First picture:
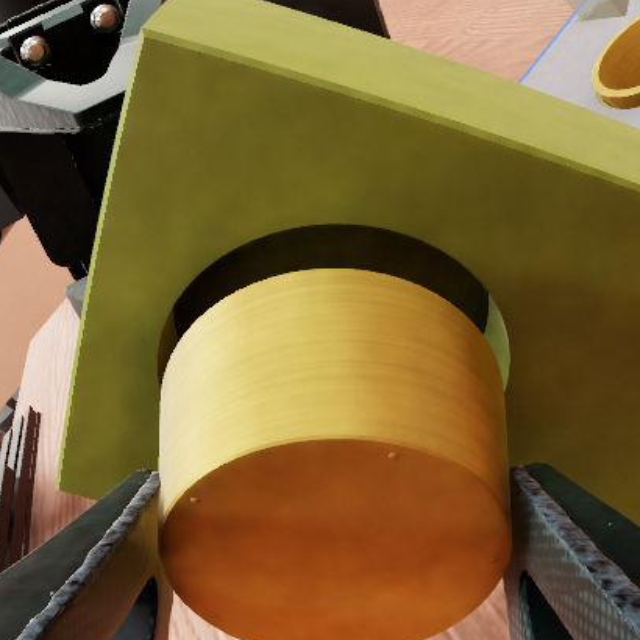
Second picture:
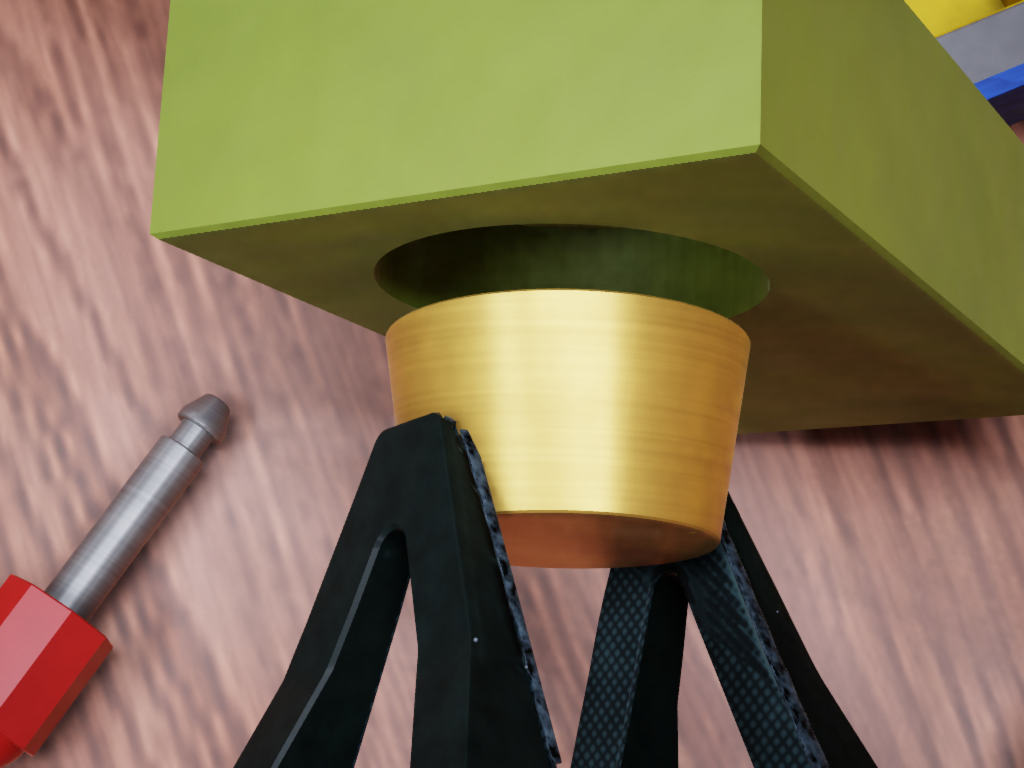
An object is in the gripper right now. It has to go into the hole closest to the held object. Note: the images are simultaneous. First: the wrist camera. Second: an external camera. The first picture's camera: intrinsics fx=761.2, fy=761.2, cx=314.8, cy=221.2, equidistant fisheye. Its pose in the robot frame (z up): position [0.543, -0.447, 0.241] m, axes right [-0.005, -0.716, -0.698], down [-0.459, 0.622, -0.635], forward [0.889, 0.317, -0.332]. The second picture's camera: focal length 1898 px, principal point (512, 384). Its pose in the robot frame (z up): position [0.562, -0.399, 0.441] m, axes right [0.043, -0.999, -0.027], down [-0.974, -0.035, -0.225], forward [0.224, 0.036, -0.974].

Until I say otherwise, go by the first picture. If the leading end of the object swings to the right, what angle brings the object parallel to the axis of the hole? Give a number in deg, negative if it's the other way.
-1
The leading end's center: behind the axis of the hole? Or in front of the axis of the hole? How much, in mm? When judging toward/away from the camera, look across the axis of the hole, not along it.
in front, 0.2 mm
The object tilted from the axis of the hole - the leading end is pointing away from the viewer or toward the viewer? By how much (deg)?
away, 2°
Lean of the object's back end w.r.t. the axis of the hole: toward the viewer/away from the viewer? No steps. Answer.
toward
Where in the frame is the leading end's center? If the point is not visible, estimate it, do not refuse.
(332, 417)
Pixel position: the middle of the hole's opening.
(334, 381)
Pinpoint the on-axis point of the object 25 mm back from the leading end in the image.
(334, 547)
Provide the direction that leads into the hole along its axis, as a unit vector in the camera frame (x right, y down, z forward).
[-0.01, -0.46, 0.89]
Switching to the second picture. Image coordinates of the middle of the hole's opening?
(571, 284)
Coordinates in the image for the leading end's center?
(567, 343)
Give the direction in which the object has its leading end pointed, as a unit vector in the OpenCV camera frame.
[0.02, -0.97, 0.26]
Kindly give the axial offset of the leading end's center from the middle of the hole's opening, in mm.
8.6 mm
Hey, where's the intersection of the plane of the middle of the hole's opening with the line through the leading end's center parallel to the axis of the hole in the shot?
(569, 283)
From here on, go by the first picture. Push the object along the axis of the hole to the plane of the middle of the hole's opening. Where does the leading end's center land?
(331, 381)
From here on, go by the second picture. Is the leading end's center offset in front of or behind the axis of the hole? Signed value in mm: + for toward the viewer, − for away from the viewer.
0.4
